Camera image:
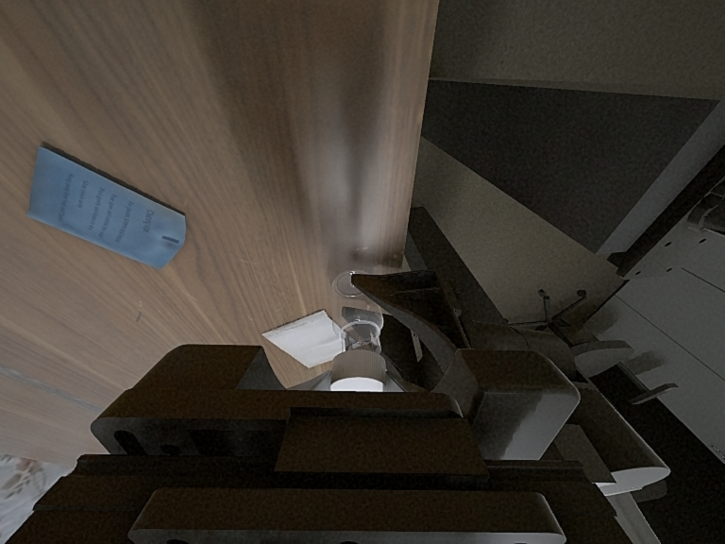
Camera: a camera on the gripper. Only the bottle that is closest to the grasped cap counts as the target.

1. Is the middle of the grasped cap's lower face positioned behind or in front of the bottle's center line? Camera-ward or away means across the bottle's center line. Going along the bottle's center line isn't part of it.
in front

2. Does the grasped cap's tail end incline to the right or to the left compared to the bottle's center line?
left

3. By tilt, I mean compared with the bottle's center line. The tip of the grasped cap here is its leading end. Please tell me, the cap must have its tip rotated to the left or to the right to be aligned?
To the left.

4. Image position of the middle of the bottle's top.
(361, 349)

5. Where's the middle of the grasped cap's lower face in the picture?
(358, 363)

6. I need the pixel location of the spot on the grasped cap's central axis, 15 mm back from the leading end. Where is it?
(358, 385)

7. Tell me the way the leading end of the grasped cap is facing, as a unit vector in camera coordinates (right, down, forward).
[0.01, -0.66, 0.75]

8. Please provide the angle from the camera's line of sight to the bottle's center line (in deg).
60°

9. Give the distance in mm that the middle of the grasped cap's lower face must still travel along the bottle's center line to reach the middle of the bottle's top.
20.4 mm

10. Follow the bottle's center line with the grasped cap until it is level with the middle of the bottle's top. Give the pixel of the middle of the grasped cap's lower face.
(356, 337)
